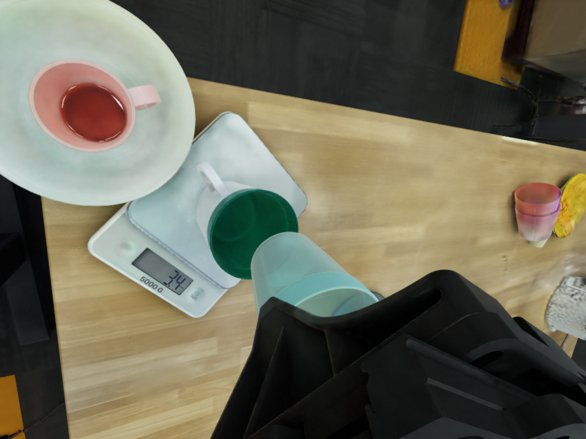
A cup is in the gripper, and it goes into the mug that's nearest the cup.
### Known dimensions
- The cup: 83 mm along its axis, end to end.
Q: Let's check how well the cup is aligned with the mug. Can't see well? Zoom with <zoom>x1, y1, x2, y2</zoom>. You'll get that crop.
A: <zoom>160, 160, 360, 360</zoom>
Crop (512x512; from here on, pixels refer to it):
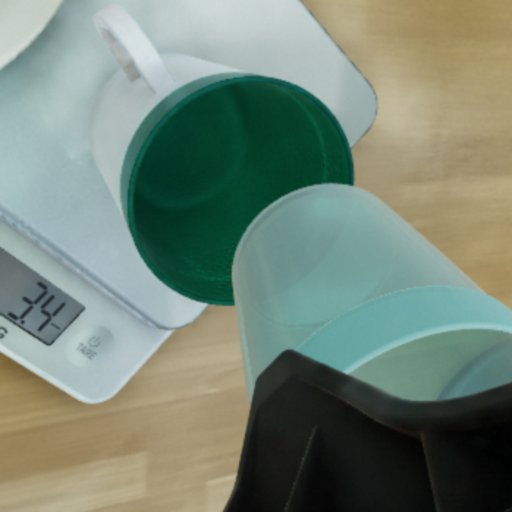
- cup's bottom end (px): [316, 257]
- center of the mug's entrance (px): [249, 195]
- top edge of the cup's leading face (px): [321, 181]
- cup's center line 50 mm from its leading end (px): [373, 362]
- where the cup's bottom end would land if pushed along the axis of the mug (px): [303, 246]
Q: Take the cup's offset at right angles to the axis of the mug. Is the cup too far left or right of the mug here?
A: right
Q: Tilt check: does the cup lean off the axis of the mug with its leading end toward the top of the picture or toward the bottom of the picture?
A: up
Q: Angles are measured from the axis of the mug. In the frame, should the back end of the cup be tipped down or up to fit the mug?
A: up
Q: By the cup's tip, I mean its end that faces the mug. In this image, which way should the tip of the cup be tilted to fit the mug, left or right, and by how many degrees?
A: Left, 8 degrees
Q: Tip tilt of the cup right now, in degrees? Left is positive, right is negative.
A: -8°
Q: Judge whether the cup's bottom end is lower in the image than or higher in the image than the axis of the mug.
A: lower
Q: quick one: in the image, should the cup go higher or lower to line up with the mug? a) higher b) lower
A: a
